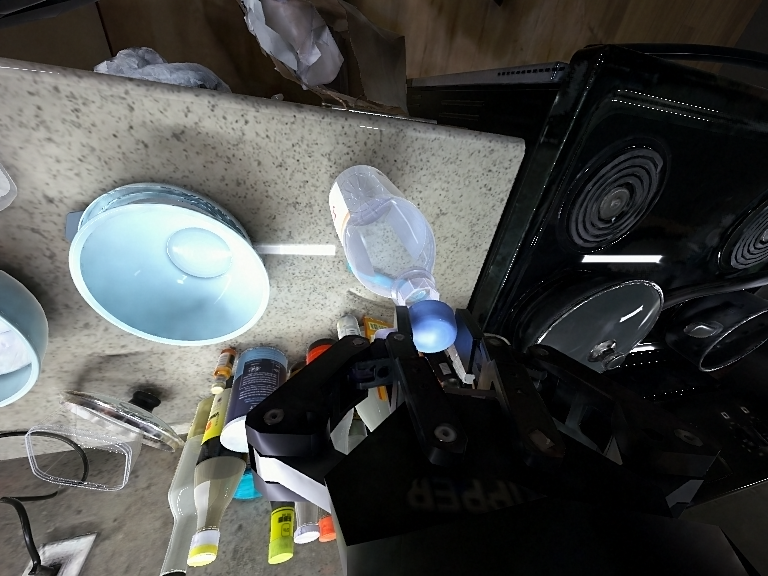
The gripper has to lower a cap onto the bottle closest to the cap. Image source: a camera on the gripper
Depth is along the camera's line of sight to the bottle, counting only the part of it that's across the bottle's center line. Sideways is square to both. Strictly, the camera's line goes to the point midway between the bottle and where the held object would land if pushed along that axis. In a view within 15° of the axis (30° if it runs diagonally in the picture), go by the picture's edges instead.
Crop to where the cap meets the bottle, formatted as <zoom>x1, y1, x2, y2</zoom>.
<zoom>370, 250, 470, 350</zoom>
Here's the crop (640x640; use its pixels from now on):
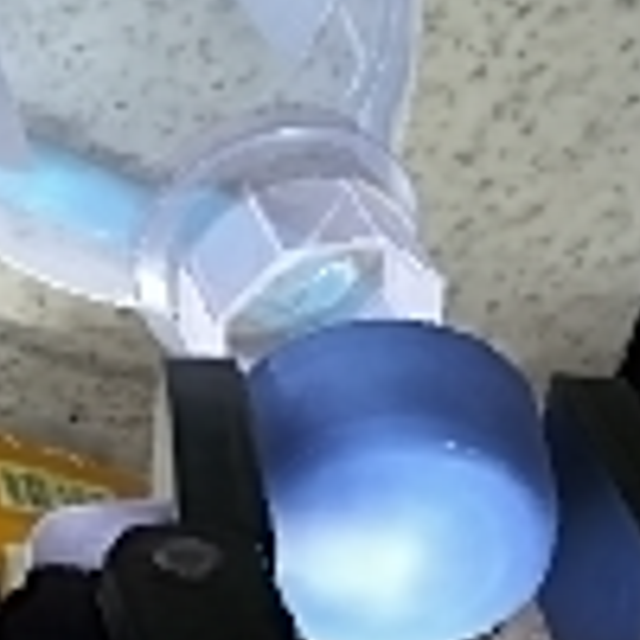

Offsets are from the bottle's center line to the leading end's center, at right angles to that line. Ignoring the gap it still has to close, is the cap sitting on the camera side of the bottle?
No

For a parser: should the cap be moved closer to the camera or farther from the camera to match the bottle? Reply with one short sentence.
It should be moved closer to the camera.

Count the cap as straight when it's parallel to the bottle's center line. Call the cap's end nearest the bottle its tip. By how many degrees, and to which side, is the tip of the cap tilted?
14° to the right

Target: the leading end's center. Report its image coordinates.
[374, 441]

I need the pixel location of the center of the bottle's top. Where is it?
[327, 341]

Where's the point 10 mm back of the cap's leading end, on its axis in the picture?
[386, 515]

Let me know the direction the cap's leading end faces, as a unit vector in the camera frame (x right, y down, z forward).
[0.02, -0.60, 0.80]

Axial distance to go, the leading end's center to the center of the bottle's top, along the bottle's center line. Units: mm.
13 mm

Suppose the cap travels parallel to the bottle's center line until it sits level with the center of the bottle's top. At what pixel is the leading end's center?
[331, 363]

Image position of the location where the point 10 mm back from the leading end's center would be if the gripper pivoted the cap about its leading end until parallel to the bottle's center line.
[413, 510]
